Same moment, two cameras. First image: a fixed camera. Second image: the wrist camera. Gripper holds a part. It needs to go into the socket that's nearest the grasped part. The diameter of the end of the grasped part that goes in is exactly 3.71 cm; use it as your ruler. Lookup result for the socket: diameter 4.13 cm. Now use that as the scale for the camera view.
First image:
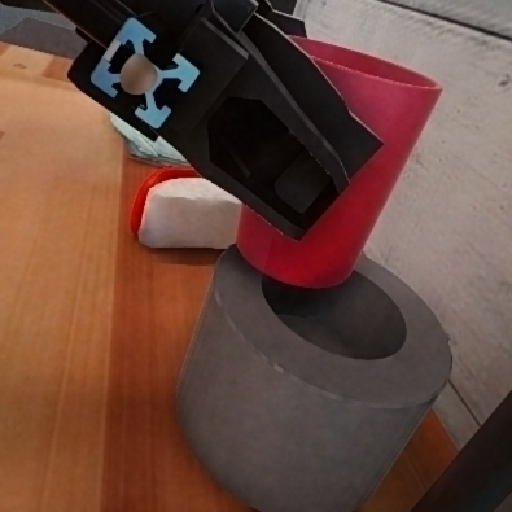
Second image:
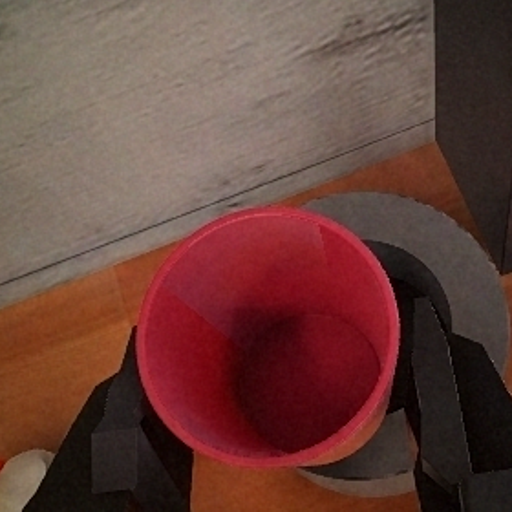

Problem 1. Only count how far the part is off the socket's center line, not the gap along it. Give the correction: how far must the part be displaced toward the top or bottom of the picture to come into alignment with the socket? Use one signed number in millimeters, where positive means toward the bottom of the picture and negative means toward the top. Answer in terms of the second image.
-14 mm
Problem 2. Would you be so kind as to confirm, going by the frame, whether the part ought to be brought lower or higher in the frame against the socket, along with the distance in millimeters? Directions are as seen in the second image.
Higher, 14 mm
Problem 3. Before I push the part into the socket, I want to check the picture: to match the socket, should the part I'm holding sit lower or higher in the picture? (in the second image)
higher
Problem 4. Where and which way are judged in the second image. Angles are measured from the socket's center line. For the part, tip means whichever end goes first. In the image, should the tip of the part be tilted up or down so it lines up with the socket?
down
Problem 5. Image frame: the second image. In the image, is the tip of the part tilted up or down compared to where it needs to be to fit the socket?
up
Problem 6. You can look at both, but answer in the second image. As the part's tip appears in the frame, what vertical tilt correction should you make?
Tip tilted down
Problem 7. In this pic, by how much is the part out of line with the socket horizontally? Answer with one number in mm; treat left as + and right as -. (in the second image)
+10 mm
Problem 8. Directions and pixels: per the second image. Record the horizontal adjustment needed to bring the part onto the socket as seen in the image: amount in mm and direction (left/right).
10 mm right
